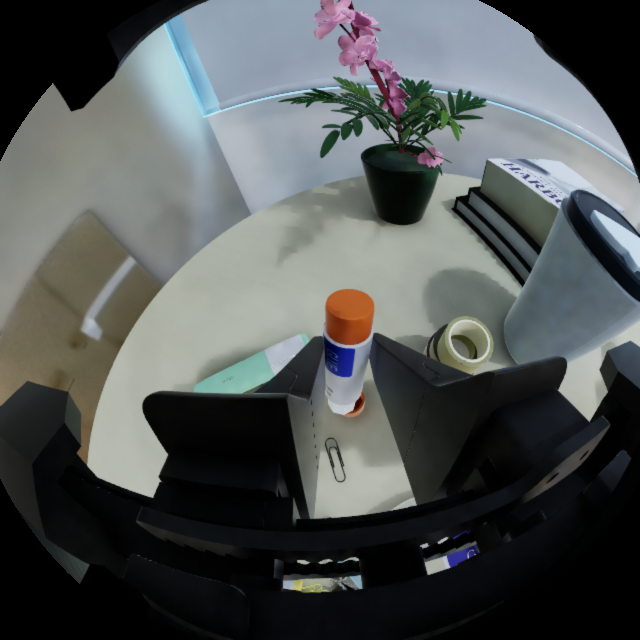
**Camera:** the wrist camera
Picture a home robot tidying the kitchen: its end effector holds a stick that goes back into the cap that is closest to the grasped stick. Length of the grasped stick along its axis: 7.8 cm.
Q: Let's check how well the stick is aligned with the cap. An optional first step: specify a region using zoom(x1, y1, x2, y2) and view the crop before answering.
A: zoom(300, 340, 420, 460)
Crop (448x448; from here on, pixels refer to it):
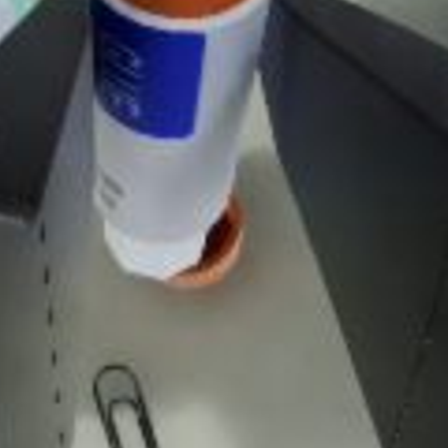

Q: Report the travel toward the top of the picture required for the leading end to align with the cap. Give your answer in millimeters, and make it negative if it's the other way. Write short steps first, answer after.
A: Leading end at (156,233), cap at (183,218)
Gap along the axis ≈ 19.4 mm
Pushed straight in, it lands at (165,253)
Its miss has a component of 33.5 px toward the bottom of the picture
Scale that way ≈ 5.27 px/mm
Offset = 33.5 / 5.27 = 6.4 mm
Answer: 6.4

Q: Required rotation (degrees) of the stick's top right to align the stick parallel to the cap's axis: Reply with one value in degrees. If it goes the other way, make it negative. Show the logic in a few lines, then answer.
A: Leading end at (156,233)
50 mm back along its center line: (174,42)
If it were straight, that would be at (118,147)
The difference has a component of 57.3 px right
At about 8.66 px/mm, that's 57.3 / 8.66 = 6.6 mm
Its top leans asin(6.6 / 50) = 8° that way, so its leading end points left
Answer: -8

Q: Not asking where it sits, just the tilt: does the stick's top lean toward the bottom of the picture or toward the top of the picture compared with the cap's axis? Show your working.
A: Leading end at (156,233)
50 mm back along its center line: (174,42)
If it were straight, that would be at (118,147)
The difference has a component of 108.1 px toward the top of the picture
At about 8.12 px/mm, that's 108.1 / 8.12 = 13.3 mm
Its top leans asin(13.3 / 50) = 15° that way, so its leading end points toward the bottom of the picture
Answer: Up

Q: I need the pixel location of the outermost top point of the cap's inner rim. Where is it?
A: (181,171)

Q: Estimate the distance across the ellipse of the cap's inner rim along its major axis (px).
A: 100

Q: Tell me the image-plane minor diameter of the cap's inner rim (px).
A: 95

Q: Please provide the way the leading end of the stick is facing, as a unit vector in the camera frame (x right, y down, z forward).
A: [0.03, 0.72, 0.69]

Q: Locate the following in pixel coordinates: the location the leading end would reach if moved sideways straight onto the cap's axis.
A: (176,194)
